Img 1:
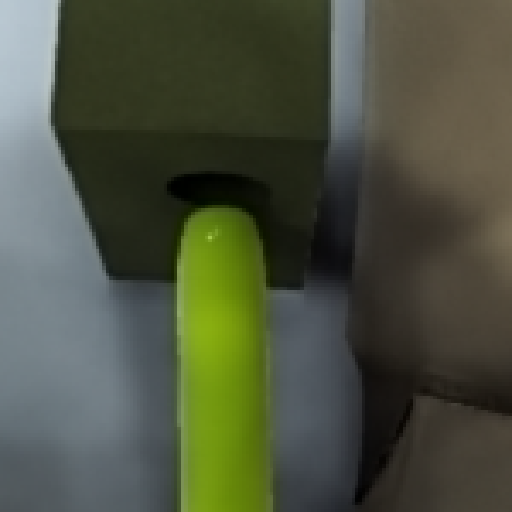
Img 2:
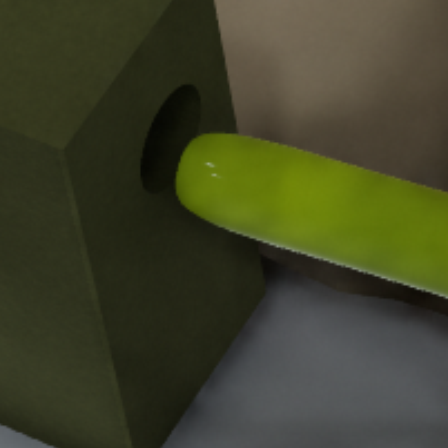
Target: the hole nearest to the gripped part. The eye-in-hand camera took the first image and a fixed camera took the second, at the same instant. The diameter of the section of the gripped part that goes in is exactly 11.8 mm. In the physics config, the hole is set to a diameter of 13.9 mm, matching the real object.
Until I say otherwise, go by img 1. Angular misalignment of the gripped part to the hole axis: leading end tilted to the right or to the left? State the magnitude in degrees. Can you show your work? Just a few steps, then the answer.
Leading end at (219, 213)
30 mm back along its center line: (226, 429)
If it were straight, that would be at (207, 429)
The difference has a component of 19.1 px to the right
At about 7.62 px/mm, that's 19.1 / 7.62 = 2.5 mm
Its tail end leans asin(2.5 / 30) = 5° that way, so its leading end points to the left
Answer: left, 5°

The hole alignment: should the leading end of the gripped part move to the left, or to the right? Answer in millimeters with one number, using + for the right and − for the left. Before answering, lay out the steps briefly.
Leading end at (219, 213), hole at (219, 190)
Gap along the axis ≈ 1.6 mm
Pushed straight in, it lands at (220, 202)
Its miss has a component of 1.7 px to the right
Scale that way ≈ 7.49 px/mm
Offset = 1.7 / 7.49 = 0.2 mm
Answer: -0.2

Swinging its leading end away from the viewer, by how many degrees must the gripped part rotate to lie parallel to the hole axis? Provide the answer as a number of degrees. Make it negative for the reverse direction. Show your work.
If it were straight, the gripped part would be seen about 71° from end-on
It's seen about 70° from end-on
Its tail end leans 71 - 70 = 1° toward the viewer, so its leading end points away from the viewer
Answer: -1

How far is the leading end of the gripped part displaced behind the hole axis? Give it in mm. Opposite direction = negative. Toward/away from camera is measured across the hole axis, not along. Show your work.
Img 1: leading end at (219, 213), hole at (219, 190)
Img 2: leading end at (187, 167), hole at (171, 139)
Let g be the gap along the axis, d the offset away from img 1's camera, and s the offset to the right in img 1
s ≈ 0.2 mm
In img 1 it looks 3.1 mm out along the axis: 0.94 g + 0.34 d = 3.1
In img 2 it looks 2.5 mm across the axis (down is positive): 0.57 d - 0.82 s = 2.5
Solving: g = 1.6 mm, d = 4.7 mm
Answer: 4.7

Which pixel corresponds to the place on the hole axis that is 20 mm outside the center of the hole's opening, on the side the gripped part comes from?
(211, 335)

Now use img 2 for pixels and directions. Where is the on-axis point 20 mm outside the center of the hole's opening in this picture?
(317, 195)

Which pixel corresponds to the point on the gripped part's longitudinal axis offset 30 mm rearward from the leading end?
(416, 235)

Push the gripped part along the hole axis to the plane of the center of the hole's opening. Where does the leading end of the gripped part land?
(176, 163)
